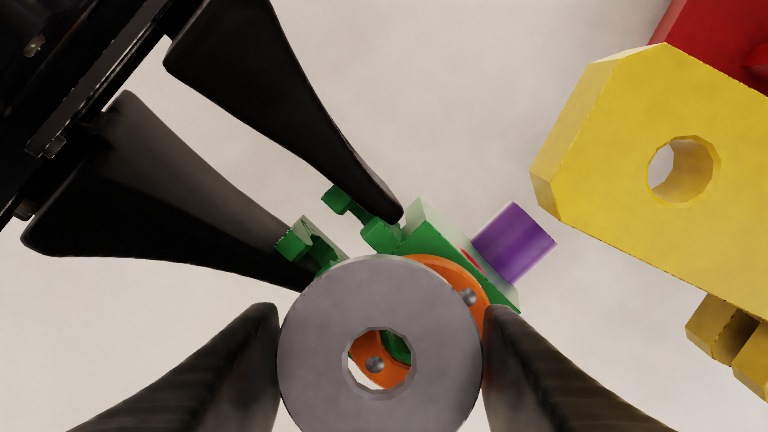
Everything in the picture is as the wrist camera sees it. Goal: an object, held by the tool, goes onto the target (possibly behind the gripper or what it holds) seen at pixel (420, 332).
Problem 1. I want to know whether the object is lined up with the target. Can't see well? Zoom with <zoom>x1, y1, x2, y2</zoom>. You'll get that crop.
<zoom>220, 42, 610, 432</zoom>
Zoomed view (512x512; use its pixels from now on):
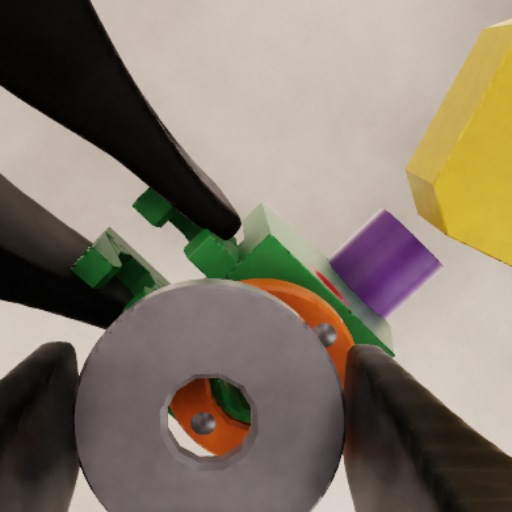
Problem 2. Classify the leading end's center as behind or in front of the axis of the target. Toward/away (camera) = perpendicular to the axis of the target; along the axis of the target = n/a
in front
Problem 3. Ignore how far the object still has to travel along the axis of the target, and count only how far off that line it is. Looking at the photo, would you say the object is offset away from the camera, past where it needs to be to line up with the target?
No
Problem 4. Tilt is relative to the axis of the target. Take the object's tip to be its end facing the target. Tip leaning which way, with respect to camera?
Away from the camera.
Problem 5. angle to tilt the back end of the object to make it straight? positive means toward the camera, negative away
-11°
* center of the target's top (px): (262, 381)
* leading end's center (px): (209, 403)
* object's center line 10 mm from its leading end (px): (209, 421)
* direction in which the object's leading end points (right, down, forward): [0.01, -0.03, 1.00]
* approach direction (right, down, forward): [0.02, -0.21, 0.98]
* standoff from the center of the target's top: 10 mm
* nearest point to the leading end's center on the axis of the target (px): (265, 405)
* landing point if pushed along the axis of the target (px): (211, 380)
